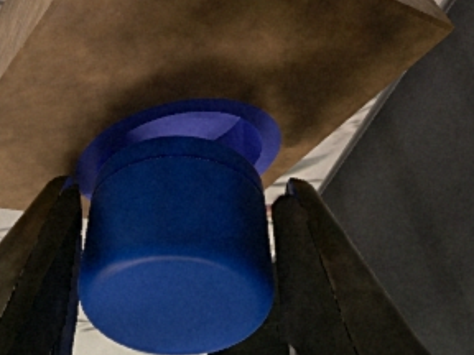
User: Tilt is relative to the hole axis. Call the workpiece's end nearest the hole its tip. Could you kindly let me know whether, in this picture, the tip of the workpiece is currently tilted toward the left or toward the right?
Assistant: The tip is tilted toward the right.
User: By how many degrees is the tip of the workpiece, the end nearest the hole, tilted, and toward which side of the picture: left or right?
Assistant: 10° to the right
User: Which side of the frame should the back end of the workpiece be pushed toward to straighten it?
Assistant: Right
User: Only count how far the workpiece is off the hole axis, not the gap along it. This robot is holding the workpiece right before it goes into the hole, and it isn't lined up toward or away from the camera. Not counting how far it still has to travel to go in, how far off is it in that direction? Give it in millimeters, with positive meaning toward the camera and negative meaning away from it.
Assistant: +1.7 mm
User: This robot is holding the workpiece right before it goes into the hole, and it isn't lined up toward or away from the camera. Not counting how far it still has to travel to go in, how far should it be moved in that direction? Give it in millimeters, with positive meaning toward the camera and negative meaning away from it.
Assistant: -1.7 mm
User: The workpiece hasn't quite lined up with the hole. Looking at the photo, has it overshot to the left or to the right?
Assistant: It has overshot to the left.
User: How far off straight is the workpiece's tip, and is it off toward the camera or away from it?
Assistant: 11°, away from the camera
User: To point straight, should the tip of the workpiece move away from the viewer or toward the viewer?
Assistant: toward
